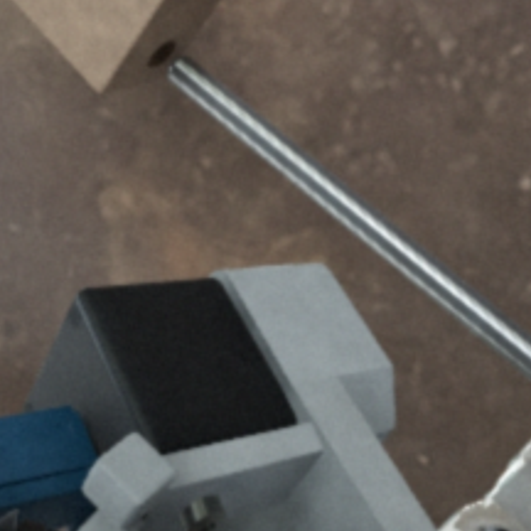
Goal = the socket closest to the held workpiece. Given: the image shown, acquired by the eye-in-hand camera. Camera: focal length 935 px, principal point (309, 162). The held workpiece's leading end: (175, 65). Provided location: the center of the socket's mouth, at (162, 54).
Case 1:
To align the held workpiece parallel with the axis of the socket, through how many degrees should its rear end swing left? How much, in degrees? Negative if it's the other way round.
7
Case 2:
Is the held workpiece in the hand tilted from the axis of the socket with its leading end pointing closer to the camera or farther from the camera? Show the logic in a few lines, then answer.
If it were straight, the held workpiece would be seen about 70° from end-on
It's seen about 66° from end-on
Its rear end leans 70 - 66 = 4° closer to the camera, so its leading end points farther from the camera
So: farther
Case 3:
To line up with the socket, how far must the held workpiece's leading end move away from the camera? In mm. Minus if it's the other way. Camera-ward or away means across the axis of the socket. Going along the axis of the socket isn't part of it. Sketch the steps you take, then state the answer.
Leading end at (175, 65), socket at (162, 54)
Gap along the axis ≈ 3.1 mm
Pushed straight in, it lands at (166, 56)
Its miss has a component of 4.9 px farther from the camera
Scale that way ≈ 1.56 px/mm
Offset = 4.9 / 1.56 = 3.1 mm
So: -3.1
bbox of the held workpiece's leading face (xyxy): [164, 52, 186, 78]
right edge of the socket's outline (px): (176, 41)
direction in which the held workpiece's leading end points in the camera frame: [-0.75, -0.61, 0.24]
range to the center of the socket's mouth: 22.4 cm
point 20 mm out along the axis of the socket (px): (218, 113)
